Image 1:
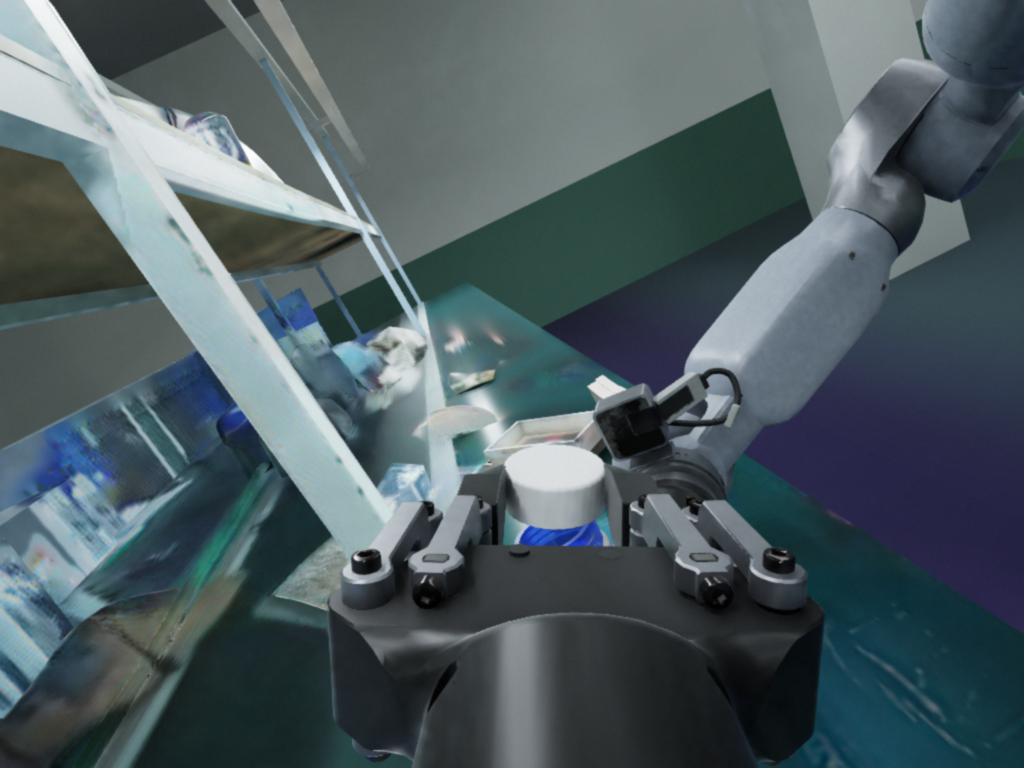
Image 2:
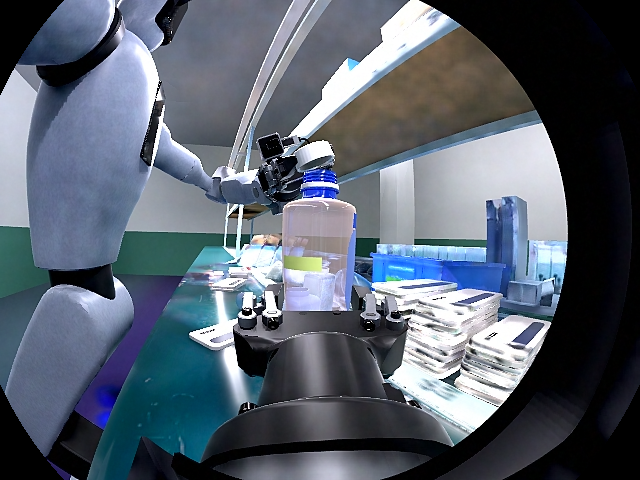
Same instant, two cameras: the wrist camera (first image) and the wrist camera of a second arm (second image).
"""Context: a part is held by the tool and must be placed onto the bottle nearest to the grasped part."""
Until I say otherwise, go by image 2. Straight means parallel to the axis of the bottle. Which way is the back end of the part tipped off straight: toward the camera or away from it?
The back end is tipped toward the camera.
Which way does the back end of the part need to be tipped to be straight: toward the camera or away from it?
The back end needs to be tipped away from the camera.
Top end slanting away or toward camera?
toward
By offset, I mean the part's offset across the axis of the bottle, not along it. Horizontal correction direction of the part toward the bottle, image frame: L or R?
R
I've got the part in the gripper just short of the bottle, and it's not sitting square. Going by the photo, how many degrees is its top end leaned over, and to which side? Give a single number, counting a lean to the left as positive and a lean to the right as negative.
24°
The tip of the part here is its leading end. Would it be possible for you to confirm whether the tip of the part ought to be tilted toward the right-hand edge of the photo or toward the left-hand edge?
It ought to be tilted toward the left-hand edge.
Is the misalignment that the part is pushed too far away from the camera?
No
